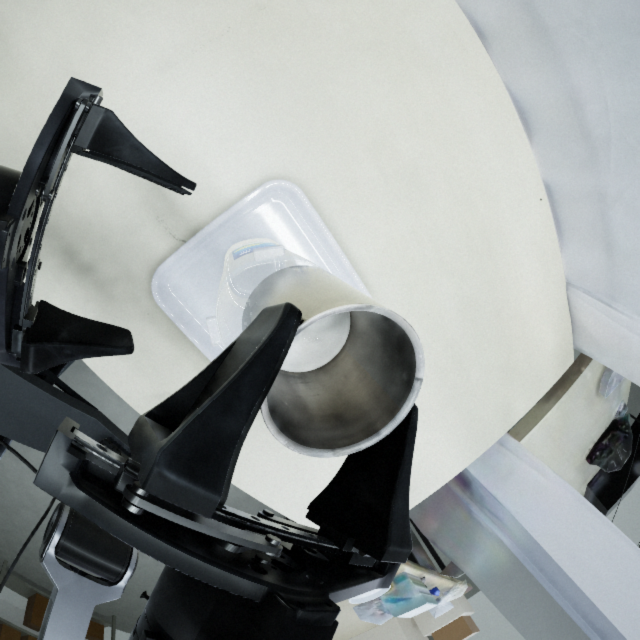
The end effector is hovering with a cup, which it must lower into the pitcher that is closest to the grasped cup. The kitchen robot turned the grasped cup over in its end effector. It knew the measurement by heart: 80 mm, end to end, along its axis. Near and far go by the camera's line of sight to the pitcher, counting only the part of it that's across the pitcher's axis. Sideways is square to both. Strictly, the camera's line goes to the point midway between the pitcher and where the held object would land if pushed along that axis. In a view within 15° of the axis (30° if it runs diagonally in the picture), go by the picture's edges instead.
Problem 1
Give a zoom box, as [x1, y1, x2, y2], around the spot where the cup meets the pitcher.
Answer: [170, 190, 430, 450]
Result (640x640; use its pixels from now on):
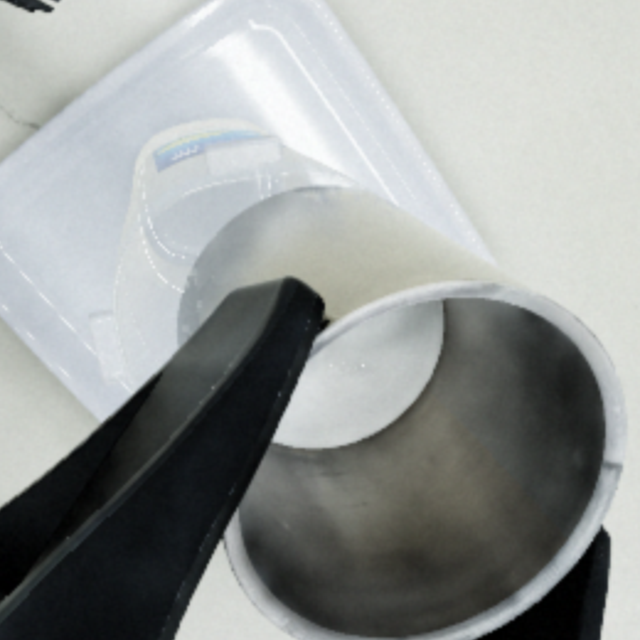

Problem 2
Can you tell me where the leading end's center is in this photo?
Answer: (319, 325)

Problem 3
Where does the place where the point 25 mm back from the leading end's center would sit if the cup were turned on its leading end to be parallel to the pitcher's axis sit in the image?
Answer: (345, 365)

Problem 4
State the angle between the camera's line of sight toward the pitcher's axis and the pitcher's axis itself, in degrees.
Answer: 23

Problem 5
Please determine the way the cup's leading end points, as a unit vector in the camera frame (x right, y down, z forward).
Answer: [-0.30, -0.33, 0.90]

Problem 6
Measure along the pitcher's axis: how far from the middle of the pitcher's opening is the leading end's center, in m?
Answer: 0.0010 m

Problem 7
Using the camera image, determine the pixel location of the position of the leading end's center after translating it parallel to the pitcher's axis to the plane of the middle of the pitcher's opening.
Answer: (318, 324)

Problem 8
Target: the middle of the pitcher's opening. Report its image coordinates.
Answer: (276, 326)

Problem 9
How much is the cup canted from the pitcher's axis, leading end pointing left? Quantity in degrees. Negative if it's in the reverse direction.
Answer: +1

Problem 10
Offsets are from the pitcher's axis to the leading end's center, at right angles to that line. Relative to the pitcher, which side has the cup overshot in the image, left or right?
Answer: Right

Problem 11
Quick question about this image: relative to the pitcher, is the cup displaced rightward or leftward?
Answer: It's displaced rightward.

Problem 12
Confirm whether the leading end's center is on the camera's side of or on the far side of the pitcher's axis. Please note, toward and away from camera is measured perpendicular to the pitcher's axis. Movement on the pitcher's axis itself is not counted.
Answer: Far side

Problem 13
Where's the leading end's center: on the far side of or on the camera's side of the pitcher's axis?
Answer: Far side

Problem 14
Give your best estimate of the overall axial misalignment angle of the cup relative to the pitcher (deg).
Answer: 1
